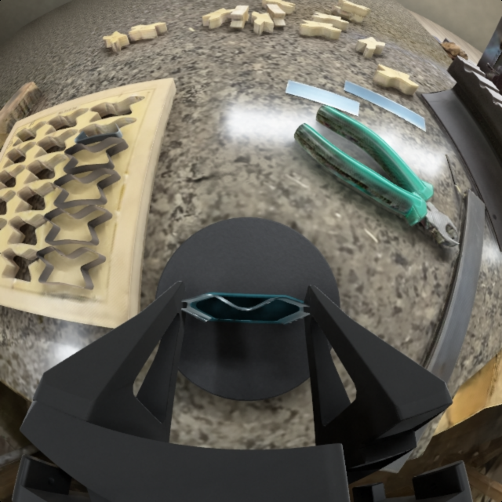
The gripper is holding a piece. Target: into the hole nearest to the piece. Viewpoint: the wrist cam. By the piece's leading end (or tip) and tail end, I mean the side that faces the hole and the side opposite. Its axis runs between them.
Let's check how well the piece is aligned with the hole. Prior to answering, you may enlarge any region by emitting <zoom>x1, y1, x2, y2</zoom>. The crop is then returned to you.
<zoom>110, 210, 360, 460</zoom>
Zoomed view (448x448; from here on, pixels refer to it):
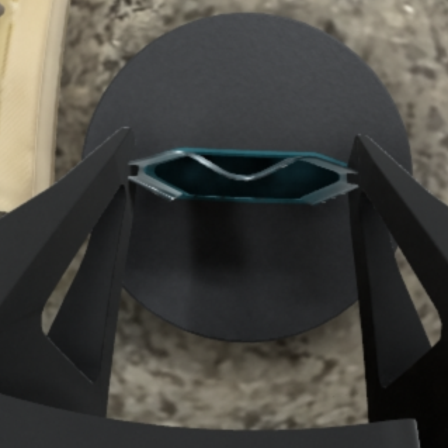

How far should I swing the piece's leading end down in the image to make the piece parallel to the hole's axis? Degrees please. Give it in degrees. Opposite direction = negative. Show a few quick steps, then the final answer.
Leading end at x=242, y=176
20 mm back along its center line: x=242, y=179
If it were straight, that would be at x=242, y=175
The difference has a component of 3.9 px down in the image
At about 3.95 px/mm, that's 3.9 / 3.95 = 1.0 mm
Its tail end leans asin(1.0 / 20) = 3° that way, so its leading end points up in the image
So: 3

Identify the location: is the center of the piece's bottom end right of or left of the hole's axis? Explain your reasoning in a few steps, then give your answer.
Leading end at x=242, y=176, hole at x=247, y=176
Gap along the axis ≈ 2.2 mm
Pushed straight in, it lands at x=242, y=177
Its miss has a component of 5.0 px left
Scale that way ≈ 3.31 px/mm
Offset = 5.0 / 3.31 = 1.5 mm
So: Left

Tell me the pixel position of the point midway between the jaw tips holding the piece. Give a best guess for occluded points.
x=243, y=150

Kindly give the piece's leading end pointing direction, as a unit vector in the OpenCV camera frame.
[-0.03, 0.21, 0.98]
